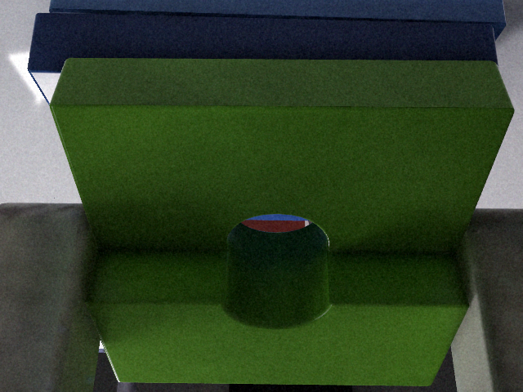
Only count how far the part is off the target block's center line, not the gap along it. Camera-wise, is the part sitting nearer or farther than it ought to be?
nearer
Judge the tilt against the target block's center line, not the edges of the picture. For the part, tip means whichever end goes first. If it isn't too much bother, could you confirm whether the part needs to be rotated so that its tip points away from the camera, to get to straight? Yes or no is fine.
No
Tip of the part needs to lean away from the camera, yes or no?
No
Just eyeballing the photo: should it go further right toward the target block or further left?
It should go further left.
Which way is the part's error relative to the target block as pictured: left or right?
Right
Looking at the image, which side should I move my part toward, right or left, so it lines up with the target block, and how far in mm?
Left, 3.1 mm
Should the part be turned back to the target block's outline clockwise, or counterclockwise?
clockwise
